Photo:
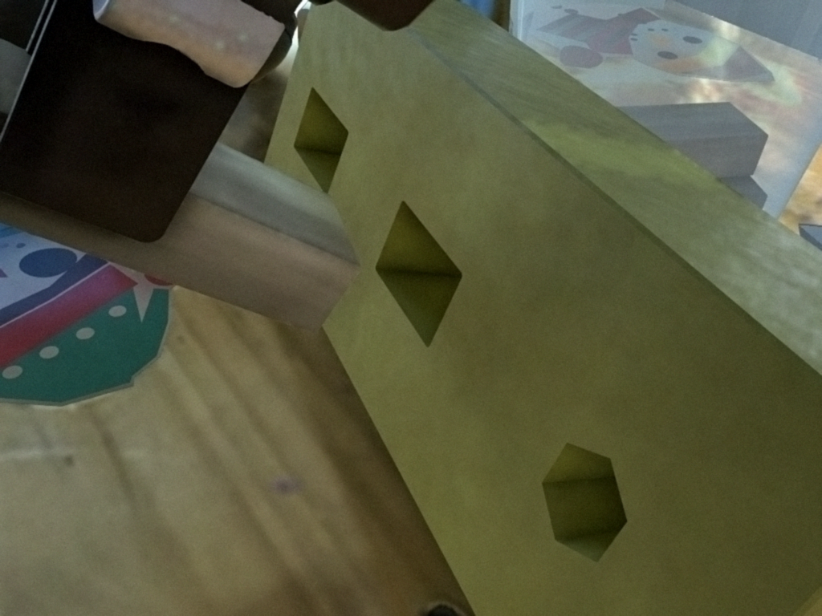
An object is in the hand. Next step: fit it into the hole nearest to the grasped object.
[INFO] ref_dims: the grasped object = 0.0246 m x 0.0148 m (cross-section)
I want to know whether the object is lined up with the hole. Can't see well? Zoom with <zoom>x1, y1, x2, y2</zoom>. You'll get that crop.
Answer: <zoom>110, 0, 510, 400</zoom>
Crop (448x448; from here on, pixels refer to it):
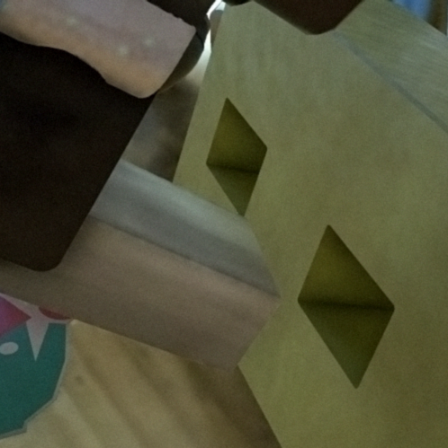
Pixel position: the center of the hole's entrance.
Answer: [341, 303]
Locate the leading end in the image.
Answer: [240, 293]
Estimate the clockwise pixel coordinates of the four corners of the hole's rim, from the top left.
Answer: [327, 222], [395, 307], [356, 390], [296, 300]
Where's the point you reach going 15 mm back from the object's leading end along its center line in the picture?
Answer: [154, 257]
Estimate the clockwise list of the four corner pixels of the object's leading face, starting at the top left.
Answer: [248, 217], [285, 300], [231, 376], [202, 287]
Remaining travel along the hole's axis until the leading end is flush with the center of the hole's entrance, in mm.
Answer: 18.7 mm
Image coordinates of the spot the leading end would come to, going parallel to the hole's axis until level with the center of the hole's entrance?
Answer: [341, 302]
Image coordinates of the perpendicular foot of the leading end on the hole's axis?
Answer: [240, 294]
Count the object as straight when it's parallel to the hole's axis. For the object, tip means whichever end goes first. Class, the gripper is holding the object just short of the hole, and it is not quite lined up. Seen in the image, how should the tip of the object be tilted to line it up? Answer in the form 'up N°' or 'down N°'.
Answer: up 15°
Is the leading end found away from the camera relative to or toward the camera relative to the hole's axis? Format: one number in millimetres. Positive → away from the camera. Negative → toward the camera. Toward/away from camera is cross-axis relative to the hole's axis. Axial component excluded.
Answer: 0.1
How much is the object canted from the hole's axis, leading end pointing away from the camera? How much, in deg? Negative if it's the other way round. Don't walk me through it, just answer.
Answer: 1
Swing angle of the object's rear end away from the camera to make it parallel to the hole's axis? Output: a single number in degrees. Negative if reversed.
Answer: 1
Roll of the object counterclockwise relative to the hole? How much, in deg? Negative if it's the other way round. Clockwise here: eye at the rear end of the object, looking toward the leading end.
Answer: -1
